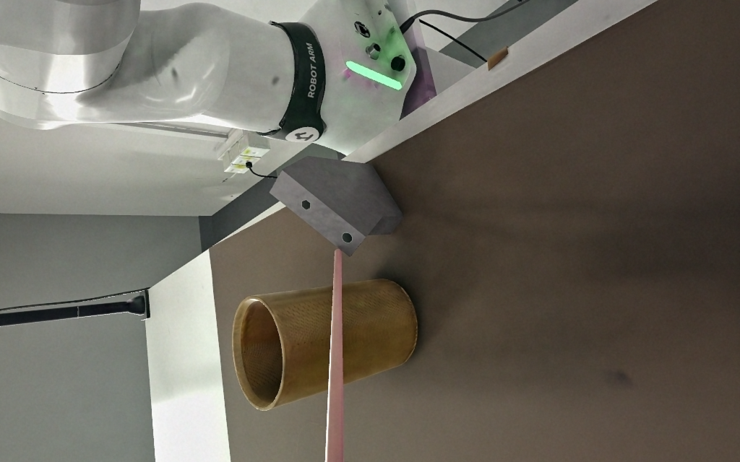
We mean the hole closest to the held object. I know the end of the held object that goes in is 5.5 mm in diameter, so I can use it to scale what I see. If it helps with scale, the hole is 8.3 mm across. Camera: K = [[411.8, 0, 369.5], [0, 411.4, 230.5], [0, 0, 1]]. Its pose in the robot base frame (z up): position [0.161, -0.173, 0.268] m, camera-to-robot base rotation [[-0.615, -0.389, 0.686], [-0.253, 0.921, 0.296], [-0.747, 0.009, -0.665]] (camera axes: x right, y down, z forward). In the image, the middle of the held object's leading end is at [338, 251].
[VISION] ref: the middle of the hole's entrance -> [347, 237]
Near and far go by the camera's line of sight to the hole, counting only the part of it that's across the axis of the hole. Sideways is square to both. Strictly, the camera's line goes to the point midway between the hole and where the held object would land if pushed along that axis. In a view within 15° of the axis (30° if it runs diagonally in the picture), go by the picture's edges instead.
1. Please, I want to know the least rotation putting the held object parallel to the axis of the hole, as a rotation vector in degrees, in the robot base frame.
[1, 22, -4]
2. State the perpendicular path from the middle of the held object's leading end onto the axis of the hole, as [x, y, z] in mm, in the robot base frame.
[-4.6, -11.8, -0.4]
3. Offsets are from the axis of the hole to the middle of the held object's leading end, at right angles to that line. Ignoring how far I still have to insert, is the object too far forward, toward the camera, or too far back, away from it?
It's too far back.
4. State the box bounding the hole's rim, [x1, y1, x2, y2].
[342, 232, 352, 242]
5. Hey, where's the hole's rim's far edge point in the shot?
[344, 241]
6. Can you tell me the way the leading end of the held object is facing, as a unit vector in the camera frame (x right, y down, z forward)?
[-0.06, -0.46, 0.89]
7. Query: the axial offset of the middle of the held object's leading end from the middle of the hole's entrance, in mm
4
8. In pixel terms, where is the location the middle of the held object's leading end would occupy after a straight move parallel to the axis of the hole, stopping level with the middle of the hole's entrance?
[339, 249]
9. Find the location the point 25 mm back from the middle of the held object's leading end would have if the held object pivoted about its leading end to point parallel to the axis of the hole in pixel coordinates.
[324, 266]
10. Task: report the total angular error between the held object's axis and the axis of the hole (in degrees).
22
